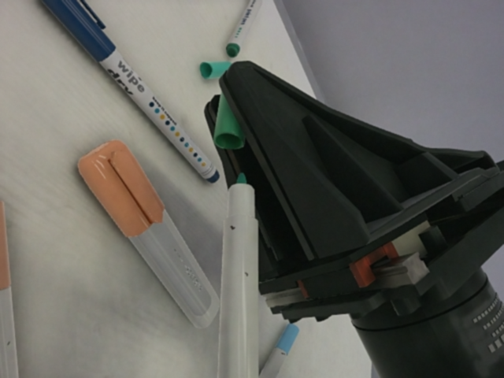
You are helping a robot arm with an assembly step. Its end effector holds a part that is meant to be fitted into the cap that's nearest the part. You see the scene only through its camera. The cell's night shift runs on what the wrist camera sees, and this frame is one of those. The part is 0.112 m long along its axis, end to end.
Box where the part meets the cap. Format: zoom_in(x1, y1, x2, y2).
zoom_in(160, 110, 320, 270)
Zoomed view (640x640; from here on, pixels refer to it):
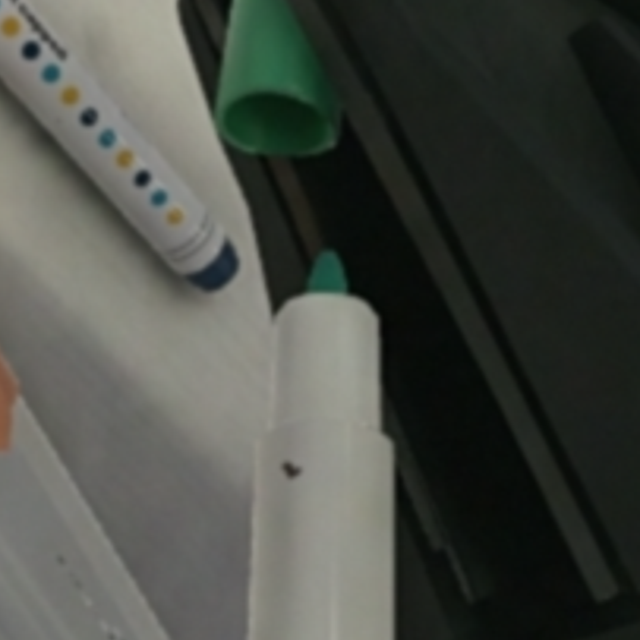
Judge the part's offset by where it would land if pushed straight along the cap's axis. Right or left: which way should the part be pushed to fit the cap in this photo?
It should be pushed to the left.
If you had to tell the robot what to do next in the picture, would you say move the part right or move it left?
I'd say move it left.
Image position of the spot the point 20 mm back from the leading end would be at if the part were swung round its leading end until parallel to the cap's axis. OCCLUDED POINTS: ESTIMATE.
(306, 454)
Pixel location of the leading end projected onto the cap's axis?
(260, 235)
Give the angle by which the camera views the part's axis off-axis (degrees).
63.3
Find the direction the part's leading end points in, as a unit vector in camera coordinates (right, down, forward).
[0.00, -0.91, 0.41]
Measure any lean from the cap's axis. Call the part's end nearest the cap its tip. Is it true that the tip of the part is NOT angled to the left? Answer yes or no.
no
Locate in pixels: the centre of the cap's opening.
(275, 124)
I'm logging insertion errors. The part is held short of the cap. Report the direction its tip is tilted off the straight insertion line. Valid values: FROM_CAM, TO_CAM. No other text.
TO_CAM
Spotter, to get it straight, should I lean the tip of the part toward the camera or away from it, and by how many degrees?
Away from the camera, 2.6°
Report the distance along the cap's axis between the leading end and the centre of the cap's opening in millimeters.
12.3 mm
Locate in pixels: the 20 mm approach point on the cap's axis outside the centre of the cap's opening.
(250, 310)
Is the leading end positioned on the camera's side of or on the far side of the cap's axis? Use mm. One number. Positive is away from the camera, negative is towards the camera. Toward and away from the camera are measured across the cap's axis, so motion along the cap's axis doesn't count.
1.5
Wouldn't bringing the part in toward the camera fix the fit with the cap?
Yes
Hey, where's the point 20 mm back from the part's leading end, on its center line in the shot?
(324, 458)
